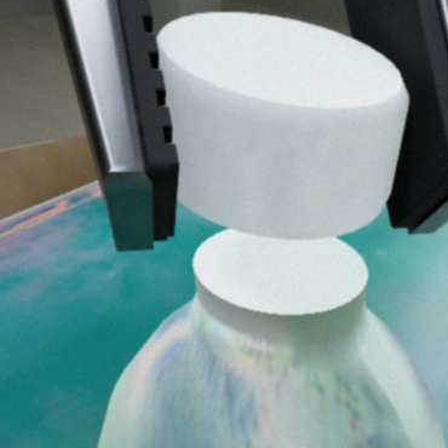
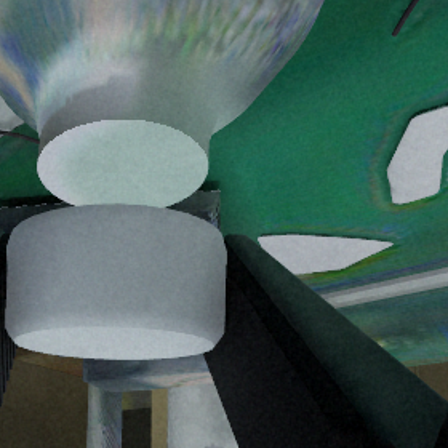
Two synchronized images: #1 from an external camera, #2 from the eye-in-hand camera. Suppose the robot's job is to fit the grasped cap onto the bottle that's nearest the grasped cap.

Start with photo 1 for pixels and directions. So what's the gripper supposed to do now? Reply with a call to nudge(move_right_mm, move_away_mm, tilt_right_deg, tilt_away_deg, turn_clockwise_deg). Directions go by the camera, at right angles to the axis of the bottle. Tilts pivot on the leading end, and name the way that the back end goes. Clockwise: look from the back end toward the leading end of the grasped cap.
nudge(1.4, -1.6, -2, 6, 0)
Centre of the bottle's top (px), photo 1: (282, 263)
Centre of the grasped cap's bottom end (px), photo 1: (277, 174)
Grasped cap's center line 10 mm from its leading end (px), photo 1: (282, 108)
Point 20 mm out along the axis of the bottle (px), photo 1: (288, 146)
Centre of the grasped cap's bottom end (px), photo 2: (115, 245)
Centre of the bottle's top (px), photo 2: (121, 172)
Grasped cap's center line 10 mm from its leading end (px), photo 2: (114, 303)
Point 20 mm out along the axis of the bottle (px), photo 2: (119, 278)
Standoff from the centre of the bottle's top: 14.9 mm
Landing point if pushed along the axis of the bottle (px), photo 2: (117, 166)
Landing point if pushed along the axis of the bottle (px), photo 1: (275, 258)
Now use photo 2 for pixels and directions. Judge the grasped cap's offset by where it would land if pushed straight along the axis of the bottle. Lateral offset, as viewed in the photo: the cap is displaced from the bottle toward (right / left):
Left
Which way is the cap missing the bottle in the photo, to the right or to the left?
It's missing it to the left.
